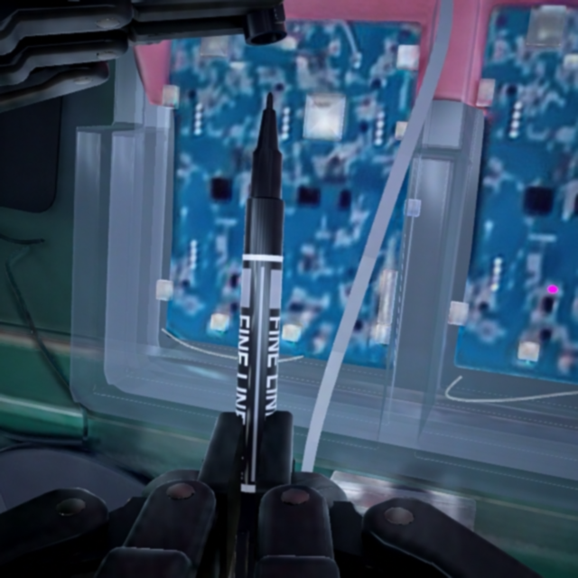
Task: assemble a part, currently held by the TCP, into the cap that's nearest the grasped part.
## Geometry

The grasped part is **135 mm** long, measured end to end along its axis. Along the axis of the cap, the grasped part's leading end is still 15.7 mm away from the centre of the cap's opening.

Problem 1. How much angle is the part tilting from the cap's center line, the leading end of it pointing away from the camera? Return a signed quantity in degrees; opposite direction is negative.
4
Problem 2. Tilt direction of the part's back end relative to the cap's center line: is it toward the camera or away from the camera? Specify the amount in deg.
Toward, 4 degrees
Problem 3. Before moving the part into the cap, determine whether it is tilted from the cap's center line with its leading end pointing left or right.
Right
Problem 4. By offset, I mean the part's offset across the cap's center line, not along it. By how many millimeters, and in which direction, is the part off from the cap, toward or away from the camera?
8.8 mm toward the camera
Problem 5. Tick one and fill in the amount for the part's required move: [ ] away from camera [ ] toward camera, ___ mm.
Away from camera, 8.8 mm
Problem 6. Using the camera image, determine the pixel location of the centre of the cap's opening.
x=266, y=38
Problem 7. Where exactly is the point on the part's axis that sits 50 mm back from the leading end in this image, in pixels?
x=260, y=296
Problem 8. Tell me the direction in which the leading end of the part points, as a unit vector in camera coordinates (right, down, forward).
[0.05, -1.00, -0.02]
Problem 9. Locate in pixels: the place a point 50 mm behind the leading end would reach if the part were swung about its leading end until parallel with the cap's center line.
x=302, y=293
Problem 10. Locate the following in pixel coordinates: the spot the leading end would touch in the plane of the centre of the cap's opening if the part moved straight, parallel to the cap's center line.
x=259, y=27
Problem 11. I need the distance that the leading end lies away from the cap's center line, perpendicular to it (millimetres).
8.9 mm
